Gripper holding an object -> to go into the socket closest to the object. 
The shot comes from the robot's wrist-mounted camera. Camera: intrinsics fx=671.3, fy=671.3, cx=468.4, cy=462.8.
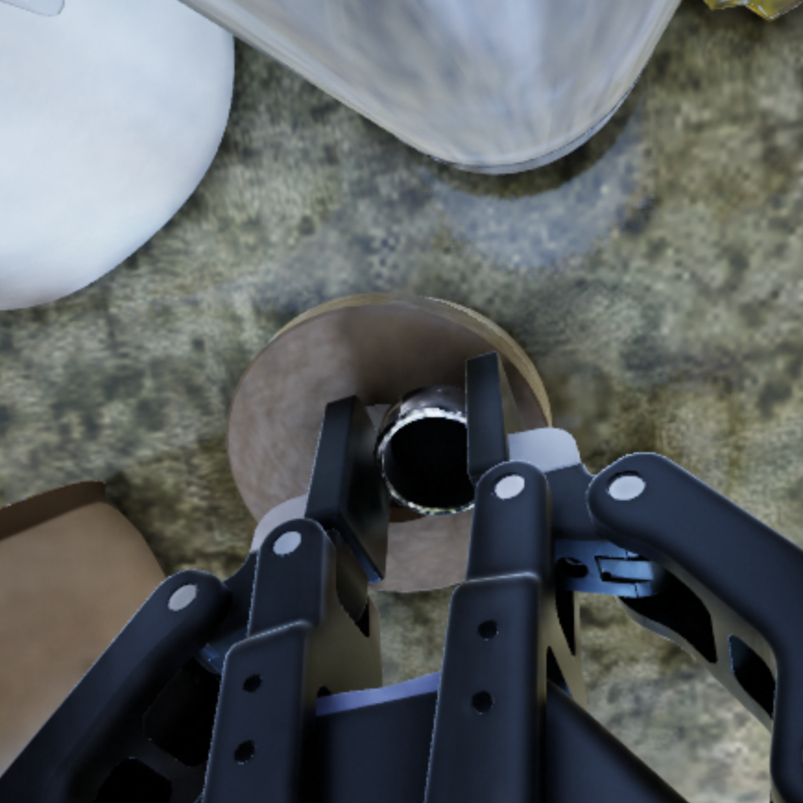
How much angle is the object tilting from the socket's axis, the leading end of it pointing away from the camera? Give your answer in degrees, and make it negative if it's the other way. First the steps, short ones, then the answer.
If it were straight, the object would be seen about 28° from end-on
It's seen about 30° from end-on
Its back end leans 30 - 28 = 2° further from the camera, so its leading end points nearer to the camera
Answer: -2

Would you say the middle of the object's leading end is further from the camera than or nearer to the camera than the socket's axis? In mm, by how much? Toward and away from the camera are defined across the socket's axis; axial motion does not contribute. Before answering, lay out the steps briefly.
Leading end at (439, 439), socket at (388, 466)
Gap along the axis ≈ 2.7 mm
Pushed straight in, it lands at (440, 433)
Its miss has a component of 44.4 px nearer to the camera
Scale that way ≈ 3.61 px/mm
Offset = 44.4 / 3.61 = 12.3 mm
Answer: nearer, 12.3 mm

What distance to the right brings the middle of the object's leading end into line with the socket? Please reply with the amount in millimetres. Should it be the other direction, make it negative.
-10.1

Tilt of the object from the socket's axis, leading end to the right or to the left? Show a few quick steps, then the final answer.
Leading end at (439, 439)
10 mm back along its center line: (437, 462)
If it were straight, that would be at (435, 460)
The difference has a component of 2.1 px to the right
At about 4.54 px/mm, that's 2.1 / 4.54 = 0.5 mm
Its back end leans asin(0.5 / 10) = 3° that way, so its leading end points to the left
Answer: left
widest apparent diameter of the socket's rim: 137 px
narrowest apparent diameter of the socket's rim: 116 px
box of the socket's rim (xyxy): [321, 404, 456, 522]
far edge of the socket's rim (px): (376, 520)
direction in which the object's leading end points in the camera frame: [0.01, -0.54, 0.84]
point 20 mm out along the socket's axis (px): (374, 512)
